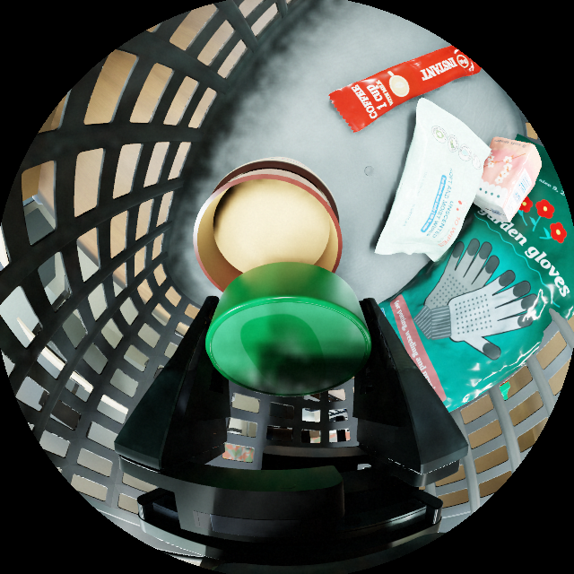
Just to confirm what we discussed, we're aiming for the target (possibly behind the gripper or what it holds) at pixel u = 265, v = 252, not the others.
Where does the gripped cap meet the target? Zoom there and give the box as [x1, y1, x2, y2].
[110, 170, 410, 470]
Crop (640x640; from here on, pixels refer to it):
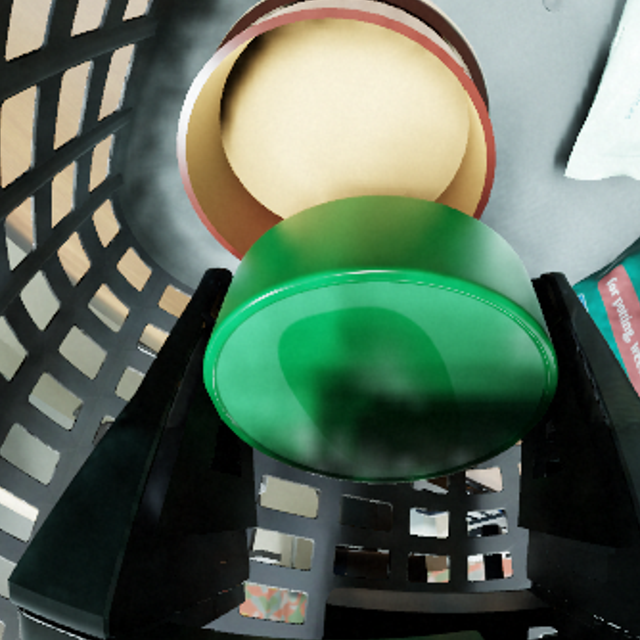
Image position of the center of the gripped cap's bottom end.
[381, 333]
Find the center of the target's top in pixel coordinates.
[331, 174]
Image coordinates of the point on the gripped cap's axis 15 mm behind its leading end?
[380, 388]
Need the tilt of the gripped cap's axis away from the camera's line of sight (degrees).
46
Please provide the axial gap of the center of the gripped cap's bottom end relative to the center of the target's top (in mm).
7
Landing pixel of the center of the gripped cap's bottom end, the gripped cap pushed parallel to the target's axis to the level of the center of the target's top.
[381, 310]
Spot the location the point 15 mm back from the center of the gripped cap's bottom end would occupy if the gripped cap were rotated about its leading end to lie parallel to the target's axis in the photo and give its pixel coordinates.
[380, 391]
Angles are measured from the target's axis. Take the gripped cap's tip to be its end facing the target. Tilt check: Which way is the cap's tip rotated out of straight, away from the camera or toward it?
The tip is rotated 4° away from the camera.
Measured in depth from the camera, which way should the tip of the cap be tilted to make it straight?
Toward the camera
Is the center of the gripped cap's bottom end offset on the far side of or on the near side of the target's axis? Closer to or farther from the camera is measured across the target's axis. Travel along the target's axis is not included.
Far side
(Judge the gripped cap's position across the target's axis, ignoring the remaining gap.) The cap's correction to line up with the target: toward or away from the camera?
Toward
